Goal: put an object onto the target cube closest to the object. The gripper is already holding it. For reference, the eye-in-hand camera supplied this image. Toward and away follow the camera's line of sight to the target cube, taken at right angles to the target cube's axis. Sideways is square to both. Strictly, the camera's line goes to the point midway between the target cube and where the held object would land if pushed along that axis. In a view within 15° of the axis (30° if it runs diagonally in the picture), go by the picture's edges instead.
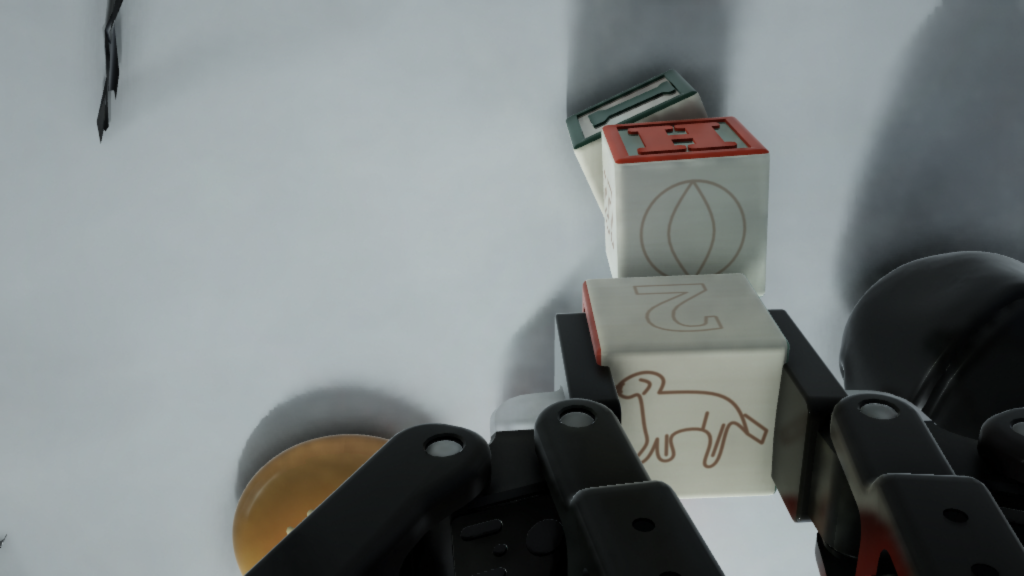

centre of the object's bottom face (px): [661, 344]
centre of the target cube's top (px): [692, 232]
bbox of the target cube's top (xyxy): [614, 149, 772, 309]
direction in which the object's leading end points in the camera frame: [-0.02, -0.38, 0.92]
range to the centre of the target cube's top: 18.4 cm
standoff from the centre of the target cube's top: 9.2 mm
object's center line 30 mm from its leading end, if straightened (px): [689, 425]
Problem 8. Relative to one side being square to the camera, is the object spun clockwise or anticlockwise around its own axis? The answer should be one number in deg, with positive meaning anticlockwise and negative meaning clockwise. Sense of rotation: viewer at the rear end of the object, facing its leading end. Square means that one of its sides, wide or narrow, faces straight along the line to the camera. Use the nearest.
-20
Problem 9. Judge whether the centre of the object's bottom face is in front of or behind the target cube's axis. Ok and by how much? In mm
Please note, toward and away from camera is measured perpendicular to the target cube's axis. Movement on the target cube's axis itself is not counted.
behind, 15.3 mm
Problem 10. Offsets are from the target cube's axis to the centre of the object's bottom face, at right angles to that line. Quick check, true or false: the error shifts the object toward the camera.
False
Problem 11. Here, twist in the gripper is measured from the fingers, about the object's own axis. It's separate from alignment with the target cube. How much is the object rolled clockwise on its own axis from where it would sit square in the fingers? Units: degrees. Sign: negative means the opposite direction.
-1
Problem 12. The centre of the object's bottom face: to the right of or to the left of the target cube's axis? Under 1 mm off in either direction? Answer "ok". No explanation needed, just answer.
left
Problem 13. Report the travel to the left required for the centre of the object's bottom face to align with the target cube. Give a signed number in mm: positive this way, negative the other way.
-14.1
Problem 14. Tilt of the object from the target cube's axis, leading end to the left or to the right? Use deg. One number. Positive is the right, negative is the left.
-1
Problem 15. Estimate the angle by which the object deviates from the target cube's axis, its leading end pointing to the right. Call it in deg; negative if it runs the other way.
-1
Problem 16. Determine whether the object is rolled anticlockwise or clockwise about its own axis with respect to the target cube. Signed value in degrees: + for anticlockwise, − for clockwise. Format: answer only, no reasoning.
-2
